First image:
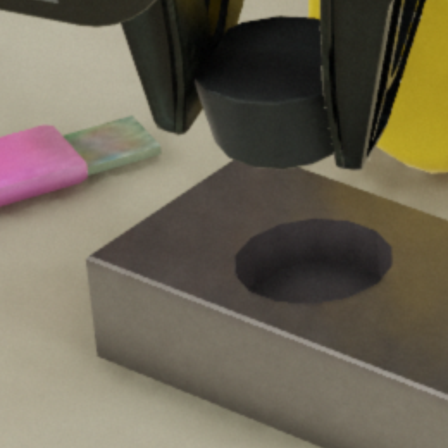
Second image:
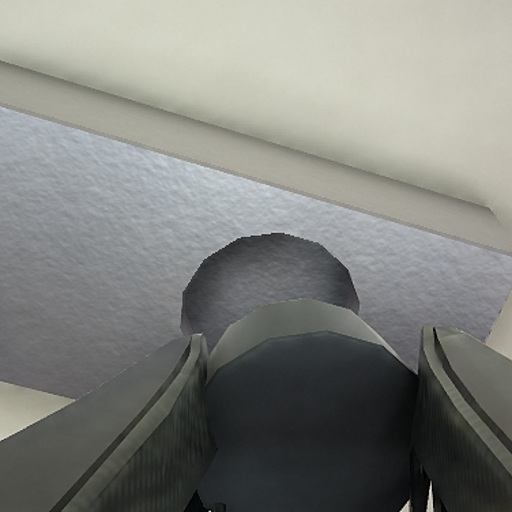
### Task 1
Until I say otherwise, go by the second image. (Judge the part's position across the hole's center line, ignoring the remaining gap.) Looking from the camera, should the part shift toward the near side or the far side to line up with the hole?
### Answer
Far side
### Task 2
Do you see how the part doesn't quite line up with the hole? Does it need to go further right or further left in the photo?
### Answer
It needs to go further left.
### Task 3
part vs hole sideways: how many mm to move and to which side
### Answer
1.5 mm, left
